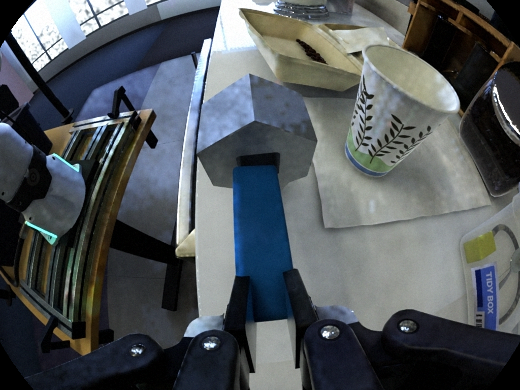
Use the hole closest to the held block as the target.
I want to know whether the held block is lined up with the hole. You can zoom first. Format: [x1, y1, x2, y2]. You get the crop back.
[150, 100, 380, 330]
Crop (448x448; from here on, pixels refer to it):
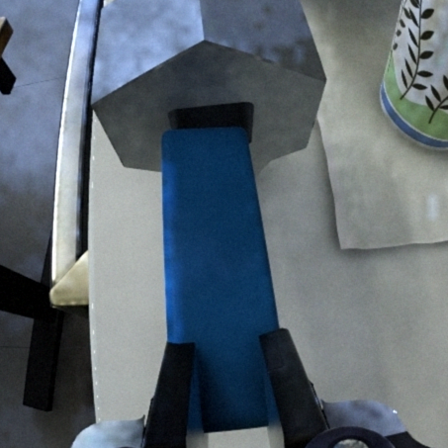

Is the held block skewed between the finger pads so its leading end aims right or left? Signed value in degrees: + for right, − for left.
-1

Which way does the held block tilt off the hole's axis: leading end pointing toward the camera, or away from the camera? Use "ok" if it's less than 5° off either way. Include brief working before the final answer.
If it were straight, the held block would be seen about 61° from end-on
It's seen about 51° from end-on
Its back end leans 61 - 51 = 10° toward the camera, so its leading end points away from the camera
=> away

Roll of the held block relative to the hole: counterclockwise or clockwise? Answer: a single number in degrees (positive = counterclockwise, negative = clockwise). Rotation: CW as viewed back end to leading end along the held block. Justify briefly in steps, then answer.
Across its leading end, its midline runs from (164, 153) to (242, 150)
Matched to the hole, that would run from (164, 156) to (242, 147)
So it's rolled about 6° clockwise
=> -6

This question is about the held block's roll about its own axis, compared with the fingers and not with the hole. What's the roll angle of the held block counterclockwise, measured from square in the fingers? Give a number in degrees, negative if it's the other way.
-6
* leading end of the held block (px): (203, 151)
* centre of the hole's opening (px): (212, 128)
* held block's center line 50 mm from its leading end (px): (218, 315)
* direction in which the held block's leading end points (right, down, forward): [-0.09, -0.82, 0.56]
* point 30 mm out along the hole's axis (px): (222, 219)
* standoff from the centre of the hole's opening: 8.1 mm
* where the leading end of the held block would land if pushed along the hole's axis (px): (201, 129)
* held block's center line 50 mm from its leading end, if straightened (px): (219, 321)
